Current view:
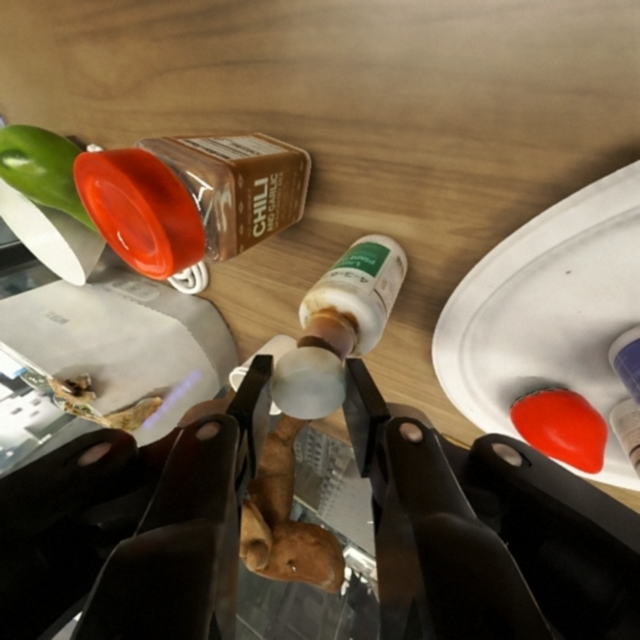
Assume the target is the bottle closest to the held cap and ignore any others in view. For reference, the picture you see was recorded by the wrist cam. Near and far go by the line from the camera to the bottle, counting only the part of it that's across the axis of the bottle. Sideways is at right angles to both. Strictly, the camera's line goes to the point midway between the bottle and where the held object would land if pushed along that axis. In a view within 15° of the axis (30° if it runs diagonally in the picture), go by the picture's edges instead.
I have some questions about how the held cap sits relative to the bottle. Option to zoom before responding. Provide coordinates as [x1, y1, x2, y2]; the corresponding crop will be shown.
[250, 290, 370, 410]
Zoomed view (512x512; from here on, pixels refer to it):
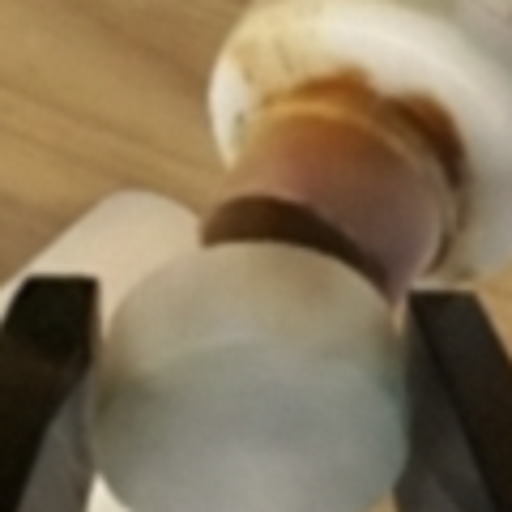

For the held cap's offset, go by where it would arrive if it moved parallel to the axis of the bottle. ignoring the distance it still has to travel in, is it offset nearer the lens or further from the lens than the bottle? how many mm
nearer the lens, 1.9 mm

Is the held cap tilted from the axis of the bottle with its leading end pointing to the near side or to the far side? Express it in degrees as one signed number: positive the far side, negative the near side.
+18

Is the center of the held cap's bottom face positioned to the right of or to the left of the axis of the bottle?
Right

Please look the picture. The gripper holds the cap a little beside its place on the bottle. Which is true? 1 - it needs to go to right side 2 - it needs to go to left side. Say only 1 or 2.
2

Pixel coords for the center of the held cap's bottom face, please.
(252, 353)

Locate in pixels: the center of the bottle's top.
(291, 273)

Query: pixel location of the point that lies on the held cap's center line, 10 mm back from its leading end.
(252, 441)

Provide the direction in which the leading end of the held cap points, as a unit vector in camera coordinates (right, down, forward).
[-0.04, -0.54, 0.84]

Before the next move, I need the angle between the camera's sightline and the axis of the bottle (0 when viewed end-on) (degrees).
53°

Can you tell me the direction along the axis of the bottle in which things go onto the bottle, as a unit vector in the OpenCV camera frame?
[0.43, -0.58, 0.69]

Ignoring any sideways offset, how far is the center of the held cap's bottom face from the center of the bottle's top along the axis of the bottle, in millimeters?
11.5 mm

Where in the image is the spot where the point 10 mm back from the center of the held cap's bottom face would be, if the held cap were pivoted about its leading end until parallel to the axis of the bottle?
(198, 440)

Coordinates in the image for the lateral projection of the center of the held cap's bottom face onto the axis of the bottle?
(237, 357)

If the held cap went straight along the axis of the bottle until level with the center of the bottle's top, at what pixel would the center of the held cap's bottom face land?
(305, 268)
